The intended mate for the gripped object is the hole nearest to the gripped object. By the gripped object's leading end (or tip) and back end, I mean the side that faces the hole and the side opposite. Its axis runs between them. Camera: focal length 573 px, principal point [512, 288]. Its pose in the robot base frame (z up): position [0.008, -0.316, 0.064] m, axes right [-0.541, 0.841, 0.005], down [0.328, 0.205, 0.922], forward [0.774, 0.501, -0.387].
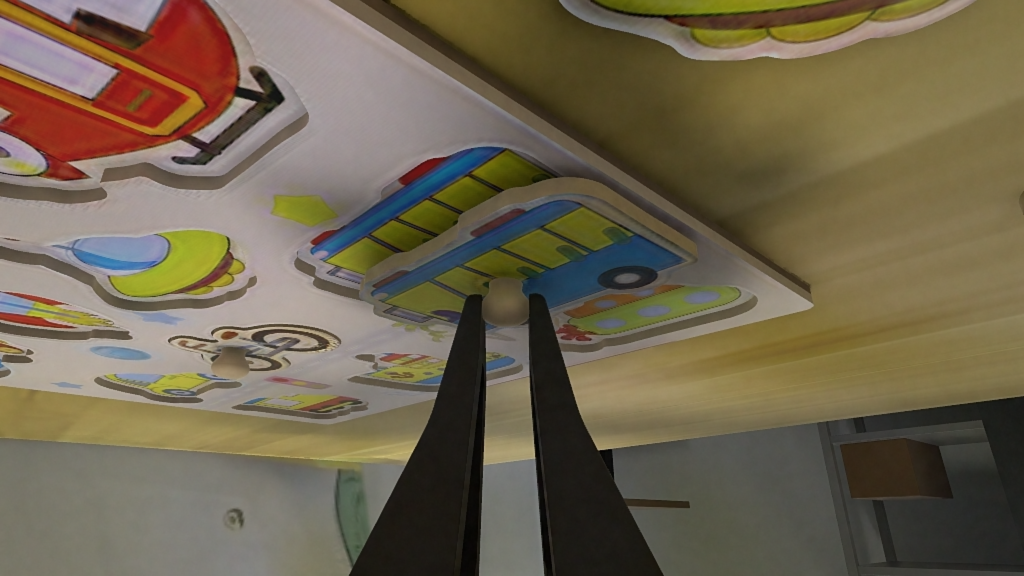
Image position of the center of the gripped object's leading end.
[507, 273]

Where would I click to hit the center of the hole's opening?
[446, 255]

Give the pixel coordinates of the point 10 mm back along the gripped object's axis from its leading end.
[507, 312]

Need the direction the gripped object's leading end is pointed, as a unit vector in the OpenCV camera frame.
[0.00, -0.92, 0.39]

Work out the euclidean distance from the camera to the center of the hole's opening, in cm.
13.5 cm

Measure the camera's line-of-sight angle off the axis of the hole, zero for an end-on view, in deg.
64.1°

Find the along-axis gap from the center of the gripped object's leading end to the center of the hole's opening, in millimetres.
2 mm

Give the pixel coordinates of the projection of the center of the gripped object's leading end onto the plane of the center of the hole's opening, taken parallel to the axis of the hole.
[507, 264]

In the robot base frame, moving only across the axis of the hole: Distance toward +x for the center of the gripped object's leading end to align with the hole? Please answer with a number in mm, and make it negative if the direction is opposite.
3

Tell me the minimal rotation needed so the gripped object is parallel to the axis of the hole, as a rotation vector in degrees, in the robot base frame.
[0, 0, 0]

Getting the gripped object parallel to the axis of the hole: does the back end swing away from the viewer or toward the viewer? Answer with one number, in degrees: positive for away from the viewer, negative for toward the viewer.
0.2

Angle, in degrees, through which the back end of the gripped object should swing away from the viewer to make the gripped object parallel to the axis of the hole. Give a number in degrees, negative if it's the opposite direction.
0.2

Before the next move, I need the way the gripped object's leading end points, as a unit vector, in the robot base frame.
[0.00, 0.00, -1.00]

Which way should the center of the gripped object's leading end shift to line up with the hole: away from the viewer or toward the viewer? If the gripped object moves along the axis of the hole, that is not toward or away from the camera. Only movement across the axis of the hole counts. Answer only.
Toward

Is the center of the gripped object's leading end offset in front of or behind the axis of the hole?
Behind

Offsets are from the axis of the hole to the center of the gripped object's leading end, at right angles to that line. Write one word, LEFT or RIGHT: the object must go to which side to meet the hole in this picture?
LEFT

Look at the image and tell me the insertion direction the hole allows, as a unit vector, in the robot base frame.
[0.00, 0.00, -1.00]

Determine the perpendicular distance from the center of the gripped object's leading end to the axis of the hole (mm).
15 mm
